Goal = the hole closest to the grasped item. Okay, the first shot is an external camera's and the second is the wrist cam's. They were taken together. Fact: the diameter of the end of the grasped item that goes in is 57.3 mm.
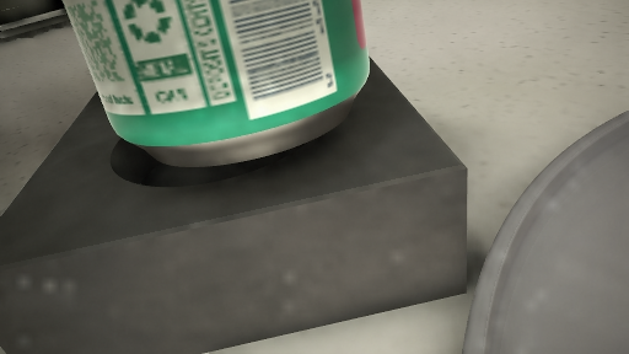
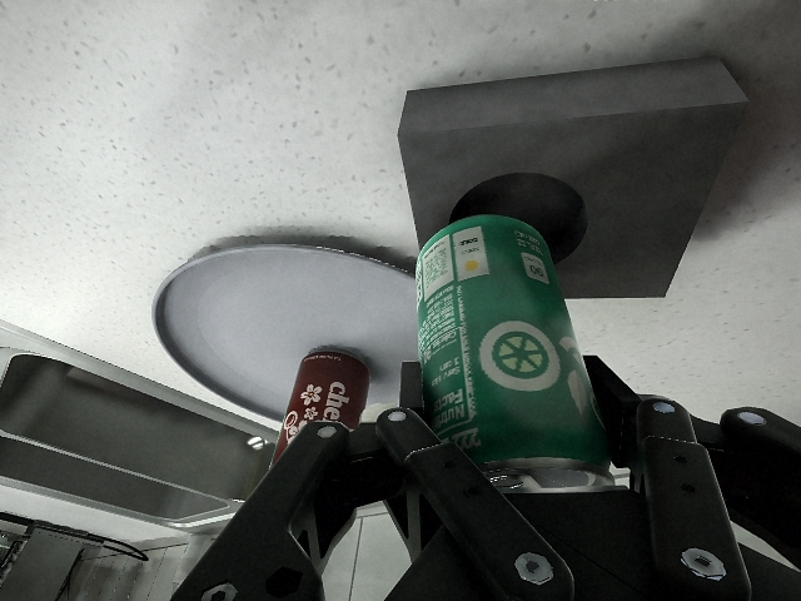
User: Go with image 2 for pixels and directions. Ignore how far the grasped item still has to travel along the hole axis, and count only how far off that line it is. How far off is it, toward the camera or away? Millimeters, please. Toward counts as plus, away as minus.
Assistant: -9.2 mm
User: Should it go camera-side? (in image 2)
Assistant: Yes.
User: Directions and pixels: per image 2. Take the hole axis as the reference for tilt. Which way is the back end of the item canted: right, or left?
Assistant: It's canted right.
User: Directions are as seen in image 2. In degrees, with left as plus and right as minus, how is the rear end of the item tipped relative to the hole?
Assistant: -7°
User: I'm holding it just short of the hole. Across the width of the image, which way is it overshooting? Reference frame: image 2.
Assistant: To the left.
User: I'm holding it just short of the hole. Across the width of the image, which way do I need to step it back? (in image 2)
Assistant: To the right.
